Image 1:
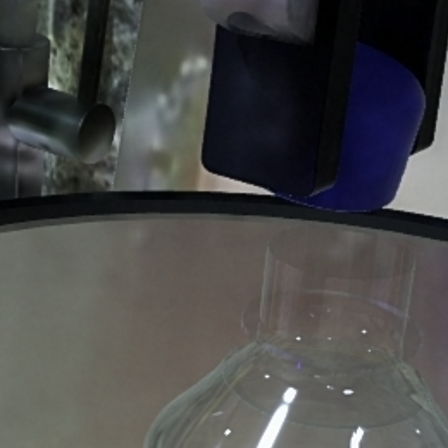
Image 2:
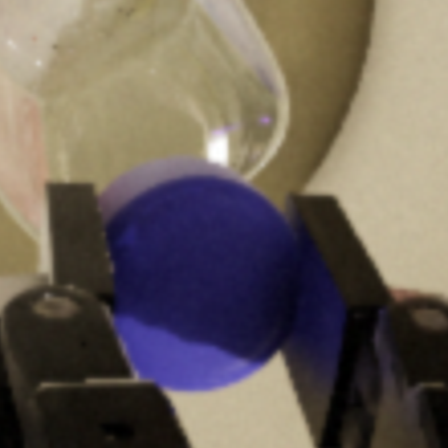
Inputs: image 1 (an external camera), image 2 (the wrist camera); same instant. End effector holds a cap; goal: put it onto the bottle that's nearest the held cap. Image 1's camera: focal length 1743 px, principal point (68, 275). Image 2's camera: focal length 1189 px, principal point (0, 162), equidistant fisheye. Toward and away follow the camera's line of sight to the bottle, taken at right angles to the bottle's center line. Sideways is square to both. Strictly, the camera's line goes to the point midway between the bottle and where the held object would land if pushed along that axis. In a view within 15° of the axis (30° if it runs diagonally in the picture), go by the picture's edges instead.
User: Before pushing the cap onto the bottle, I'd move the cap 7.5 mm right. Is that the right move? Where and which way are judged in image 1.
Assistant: Not yet. Swing the cap's tail end 11° left and 5° to the far side, pivoting on its leading end. Then make that move, and push it straight on.
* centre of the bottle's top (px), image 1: (341, 251)
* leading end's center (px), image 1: (306, 167)
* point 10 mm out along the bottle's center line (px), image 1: (348, 197)
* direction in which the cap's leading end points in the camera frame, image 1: [-0.23, 0.85, 0.47]
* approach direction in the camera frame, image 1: [-0.06, 0.92, 0.38]
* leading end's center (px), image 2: (177, 259)
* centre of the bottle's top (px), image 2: (146, 181)
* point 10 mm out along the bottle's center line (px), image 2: (154, 206)
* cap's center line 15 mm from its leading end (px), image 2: (195, 284)
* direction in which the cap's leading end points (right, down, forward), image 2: [-0.02, -0.15, 0.99]
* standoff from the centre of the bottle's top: 14.4 mm
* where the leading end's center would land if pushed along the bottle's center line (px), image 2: (164, 221)
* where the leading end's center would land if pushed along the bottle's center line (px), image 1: (297, 246)
